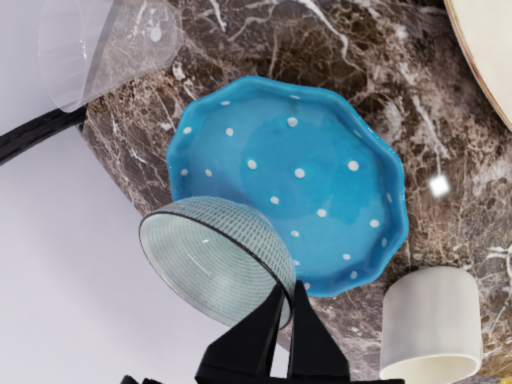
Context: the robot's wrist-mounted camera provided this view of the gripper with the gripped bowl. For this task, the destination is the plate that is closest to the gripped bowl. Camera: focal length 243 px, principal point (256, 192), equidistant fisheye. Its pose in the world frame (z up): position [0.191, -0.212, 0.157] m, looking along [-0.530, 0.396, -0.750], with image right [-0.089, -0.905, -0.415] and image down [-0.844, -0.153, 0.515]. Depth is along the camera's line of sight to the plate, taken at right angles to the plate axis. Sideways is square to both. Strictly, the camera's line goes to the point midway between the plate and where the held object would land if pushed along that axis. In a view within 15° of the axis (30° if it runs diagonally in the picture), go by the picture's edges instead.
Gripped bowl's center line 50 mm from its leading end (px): (213, 275)
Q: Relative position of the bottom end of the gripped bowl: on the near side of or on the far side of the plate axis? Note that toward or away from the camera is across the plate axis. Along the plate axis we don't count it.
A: Far side
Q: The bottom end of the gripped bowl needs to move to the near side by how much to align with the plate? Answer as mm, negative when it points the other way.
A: 15.4
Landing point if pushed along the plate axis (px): (252, 221)
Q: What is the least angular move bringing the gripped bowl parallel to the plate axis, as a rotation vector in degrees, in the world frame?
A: [0, 1, 0]
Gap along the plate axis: 7.9 mm
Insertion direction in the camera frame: [0.41, -0.51, 0.75]
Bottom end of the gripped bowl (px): (247, 227)
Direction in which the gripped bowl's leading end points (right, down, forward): [0.42, -0.52, 0.74]
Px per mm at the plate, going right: 1.3
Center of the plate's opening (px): (269, 216)
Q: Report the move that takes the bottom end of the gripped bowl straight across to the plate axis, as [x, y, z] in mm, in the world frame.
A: [9.0, -15.2, 0.0]
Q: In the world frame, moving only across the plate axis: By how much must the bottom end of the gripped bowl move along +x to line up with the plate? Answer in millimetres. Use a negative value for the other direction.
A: 9.0
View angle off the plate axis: 44 degrees
